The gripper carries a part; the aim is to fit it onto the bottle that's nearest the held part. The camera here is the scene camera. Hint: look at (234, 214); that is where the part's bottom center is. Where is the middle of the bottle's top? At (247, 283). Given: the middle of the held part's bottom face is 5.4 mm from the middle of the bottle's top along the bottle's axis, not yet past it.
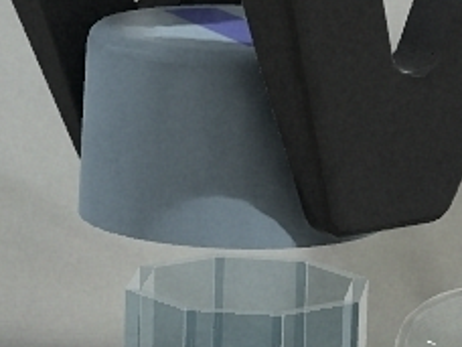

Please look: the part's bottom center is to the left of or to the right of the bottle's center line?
Left
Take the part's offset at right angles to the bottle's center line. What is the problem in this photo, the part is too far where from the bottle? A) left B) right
A
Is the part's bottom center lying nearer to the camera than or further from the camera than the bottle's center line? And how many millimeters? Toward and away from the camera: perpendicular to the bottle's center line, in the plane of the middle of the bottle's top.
4 mm further
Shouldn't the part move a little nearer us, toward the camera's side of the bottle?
Yes
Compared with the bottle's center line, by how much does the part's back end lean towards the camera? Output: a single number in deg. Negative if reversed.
-1
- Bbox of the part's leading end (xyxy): [77, 181, 388, 249]
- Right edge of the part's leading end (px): (389, 219)
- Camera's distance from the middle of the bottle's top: 33.2 cm
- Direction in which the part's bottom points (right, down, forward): [-0.04, 0.98, 0.18]
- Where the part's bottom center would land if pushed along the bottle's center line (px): (232, 271)
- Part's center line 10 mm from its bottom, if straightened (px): (237, 107)
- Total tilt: 1°
